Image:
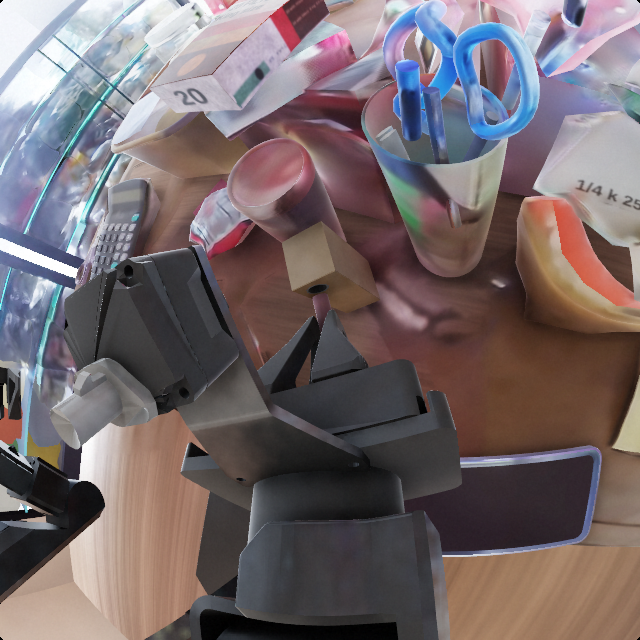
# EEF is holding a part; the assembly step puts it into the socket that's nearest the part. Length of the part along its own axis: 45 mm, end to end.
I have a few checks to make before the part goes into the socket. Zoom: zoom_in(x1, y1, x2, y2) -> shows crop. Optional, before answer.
zoom_in(280, 250, 380, 350)
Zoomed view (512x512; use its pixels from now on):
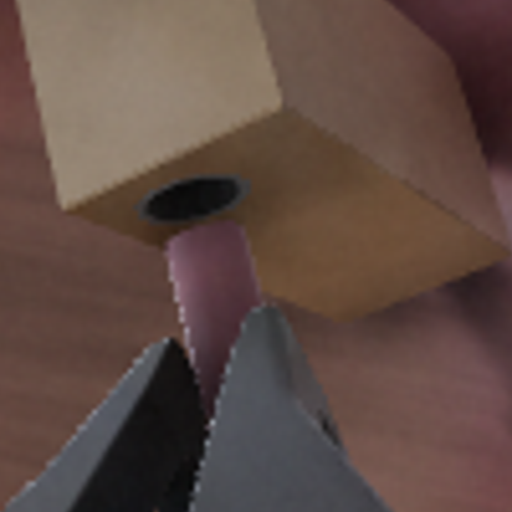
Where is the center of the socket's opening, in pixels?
[192, 199]
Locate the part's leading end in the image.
[205, 239]
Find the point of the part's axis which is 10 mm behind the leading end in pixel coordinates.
[224, 316]
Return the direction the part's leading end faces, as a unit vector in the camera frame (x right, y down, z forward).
[-0.23, -0.93, 0.30]
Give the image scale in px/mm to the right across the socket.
8.5
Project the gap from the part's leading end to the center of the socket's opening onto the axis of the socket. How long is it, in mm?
3.5 mm
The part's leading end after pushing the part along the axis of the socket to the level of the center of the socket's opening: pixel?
[198, 213]
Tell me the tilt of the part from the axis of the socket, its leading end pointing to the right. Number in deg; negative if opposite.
0
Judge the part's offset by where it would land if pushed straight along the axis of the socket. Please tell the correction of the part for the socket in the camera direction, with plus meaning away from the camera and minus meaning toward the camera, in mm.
-4.7 mm
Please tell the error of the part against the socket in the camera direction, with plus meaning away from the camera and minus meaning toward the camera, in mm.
+4.7 mm
